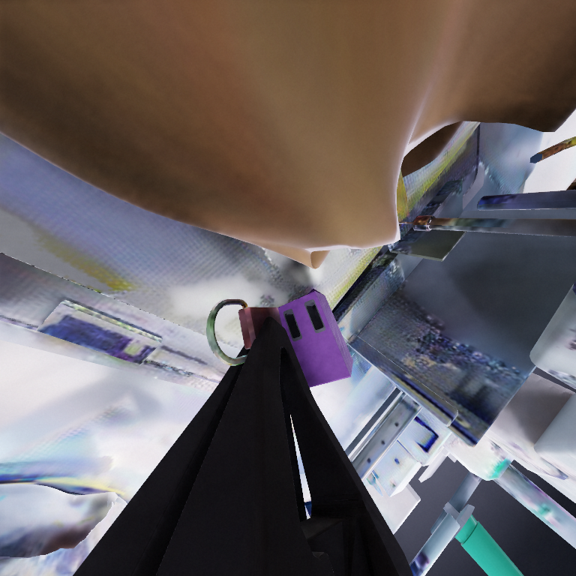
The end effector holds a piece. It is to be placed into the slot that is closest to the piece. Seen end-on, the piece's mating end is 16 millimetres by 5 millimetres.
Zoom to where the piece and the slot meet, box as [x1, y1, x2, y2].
[170, 250, 300, 380]
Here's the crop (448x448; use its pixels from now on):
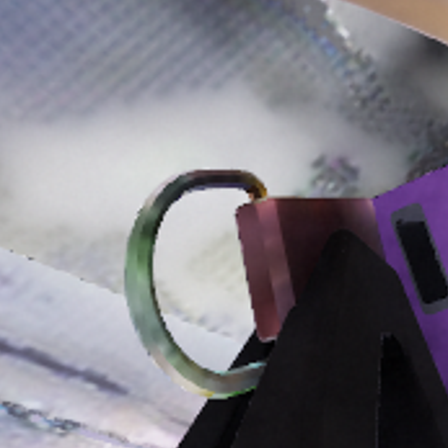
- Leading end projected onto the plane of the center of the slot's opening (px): [420, 242]

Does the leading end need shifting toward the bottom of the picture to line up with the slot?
Yes

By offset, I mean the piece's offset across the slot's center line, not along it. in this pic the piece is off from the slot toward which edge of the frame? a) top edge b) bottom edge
a

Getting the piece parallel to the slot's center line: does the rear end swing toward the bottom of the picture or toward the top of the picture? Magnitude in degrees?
Up, 1°

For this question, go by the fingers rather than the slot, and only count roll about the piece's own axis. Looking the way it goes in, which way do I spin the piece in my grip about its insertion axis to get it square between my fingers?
Counterclockwise
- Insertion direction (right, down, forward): [0.39, 0.13, 0.91]
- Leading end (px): [371, 248]
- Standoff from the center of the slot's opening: 21.3 mm
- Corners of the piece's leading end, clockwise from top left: [347, 203], [373, 195], [397, 295], [369, 302]

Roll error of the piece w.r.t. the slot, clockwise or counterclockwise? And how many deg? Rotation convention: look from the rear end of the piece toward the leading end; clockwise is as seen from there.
Clockwise, 7°

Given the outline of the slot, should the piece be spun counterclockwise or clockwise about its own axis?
Counterclockwise
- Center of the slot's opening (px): [421, 257]
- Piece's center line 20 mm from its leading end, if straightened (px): [301, 257]
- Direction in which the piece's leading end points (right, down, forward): [0.39, 0.10, 0.92]
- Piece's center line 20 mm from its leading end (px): [301, 261]
